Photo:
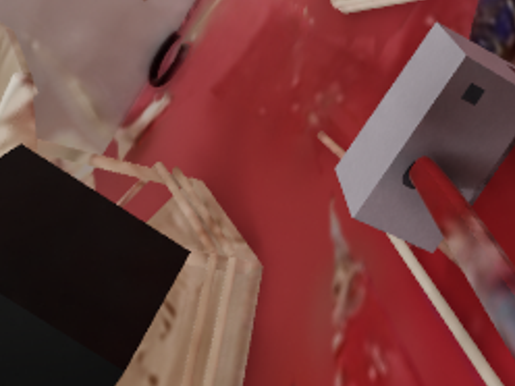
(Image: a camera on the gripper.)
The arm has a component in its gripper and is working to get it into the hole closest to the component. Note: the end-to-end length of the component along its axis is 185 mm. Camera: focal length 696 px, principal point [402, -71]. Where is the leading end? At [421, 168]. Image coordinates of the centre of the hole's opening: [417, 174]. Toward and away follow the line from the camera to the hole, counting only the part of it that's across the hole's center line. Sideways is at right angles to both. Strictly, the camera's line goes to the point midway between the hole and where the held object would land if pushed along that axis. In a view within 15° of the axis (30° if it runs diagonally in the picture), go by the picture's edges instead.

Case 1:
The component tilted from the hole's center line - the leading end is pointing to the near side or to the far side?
near side

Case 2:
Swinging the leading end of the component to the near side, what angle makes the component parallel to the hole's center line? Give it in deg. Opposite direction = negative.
-5

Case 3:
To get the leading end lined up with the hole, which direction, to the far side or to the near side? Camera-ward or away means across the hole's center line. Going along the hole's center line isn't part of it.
far side

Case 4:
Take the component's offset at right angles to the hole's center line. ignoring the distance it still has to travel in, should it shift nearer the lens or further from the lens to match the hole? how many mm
further from the lens, 4.3 mm

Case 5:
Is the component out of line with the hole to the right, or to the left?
right

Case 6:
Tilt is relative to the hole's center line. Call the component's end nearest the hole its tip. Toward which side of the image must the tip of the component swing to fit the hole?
Right

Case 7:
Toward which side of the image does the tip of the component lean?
Left
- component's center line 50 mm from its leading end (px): [492, 271]
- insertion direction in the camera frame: [-0.28, -0.24, 0.93]
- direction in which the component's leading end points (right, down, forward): [-0.37, -0.27, 0.89]
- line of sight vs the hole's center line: 38°
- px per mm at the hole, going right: 2.9
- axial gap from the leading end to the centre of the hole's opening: 4.2 mm
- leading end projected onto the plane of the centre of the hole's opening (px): [417, 162]
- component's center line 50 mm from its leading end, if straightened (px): [476, 269]
